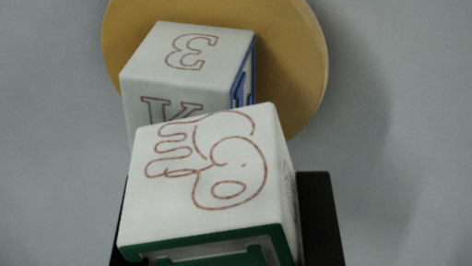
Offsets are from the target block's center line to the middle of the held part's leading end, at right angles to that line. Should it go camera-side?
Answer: No.
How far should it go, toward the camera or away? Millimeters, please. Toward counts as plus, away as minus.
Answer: -15.5 mm
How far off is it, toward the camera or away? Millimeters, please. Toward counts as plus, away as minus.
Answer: +15.5 mm
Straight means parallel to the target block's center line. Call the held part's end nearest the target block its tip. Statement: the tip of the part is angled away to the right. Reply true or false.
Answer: false
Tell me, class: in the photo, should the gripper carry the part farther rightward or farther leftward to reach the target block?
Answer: It should carry it farther leftward.
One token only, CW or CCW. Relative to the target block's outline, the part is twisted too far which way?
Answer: CCW
